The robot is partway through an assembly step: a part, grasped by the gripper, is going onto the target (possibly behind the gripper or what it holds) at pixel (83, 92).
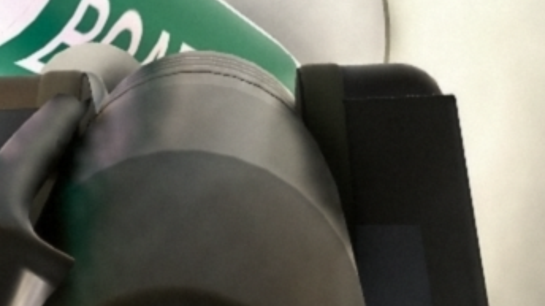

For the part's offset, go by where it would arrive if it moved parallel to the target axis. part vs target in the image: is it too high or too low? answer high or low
low
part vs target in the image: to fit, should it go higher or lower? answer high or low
high
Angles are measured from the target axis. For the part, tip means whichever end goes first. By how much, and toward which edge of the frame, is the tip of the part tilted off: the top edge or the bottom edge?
2° toward the bottom edge
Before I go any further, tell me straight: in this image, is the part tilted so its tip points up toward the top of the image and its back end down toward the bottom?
No
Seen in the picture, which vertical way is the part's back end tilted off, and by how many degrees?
Up, 2°
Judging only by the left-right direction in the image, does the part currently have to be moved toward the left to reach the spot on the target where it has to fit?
Yes
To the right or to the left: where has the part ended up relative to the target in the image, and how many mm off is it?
To the right, 8.5 mm
